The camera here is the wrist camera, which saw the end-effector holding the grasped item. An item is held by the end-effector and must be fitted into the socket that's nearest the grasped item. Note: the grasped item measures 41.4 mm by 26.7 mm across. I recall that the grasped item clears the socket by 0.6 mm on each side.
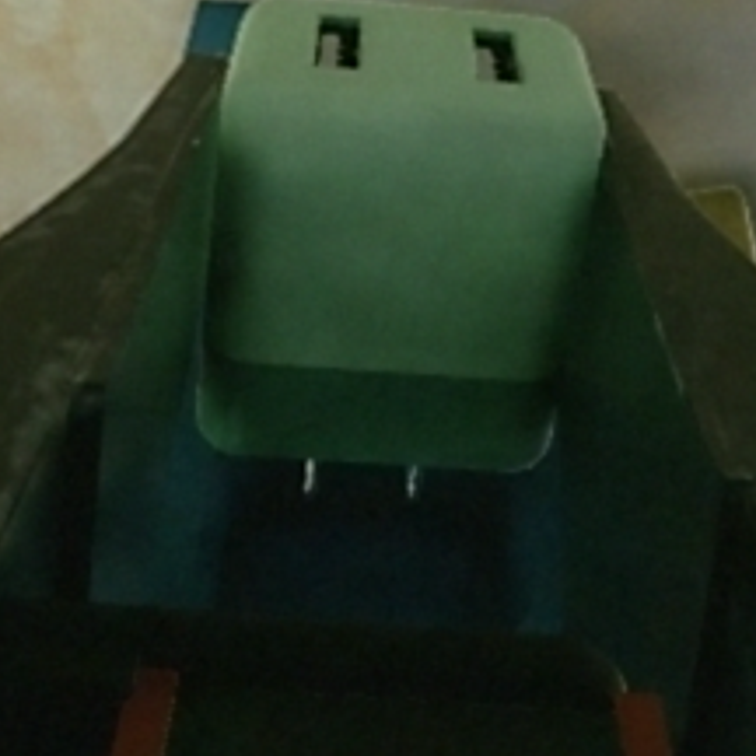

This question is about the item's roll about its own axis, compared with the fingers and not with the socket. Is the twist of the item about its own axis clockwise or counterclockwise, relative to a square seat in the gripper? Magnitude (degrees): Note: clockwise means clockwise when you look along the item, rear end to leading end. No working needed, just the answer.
Counterclockwise, 0.9°
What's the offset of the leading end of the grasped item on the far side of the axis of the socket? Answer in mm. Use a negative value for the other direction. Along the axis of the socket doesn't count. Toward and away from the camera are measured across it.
-1.8
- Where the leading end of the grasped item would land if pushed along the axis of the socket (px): (358, 515)
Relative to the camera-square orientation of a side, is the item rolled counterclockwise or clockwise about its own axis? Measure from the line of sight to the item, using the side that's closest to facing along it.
Counterclockwise
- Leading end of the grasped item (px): (360, 492)
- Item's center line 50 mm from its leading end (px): (406, 140)
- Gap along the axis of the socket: 6.8 mm
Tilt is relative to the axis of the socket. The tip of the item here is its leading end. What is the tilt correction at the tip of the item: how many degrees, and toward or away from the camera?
21.4° away from the camera
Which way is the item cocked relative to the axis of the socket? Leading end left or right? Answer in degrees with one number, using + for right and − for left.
-0.6
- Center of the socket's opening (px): (371, 502)
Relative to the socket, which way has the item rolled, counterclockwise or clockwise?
Counterclockwise
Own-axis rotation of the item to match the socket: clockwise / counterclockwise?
Clockwise
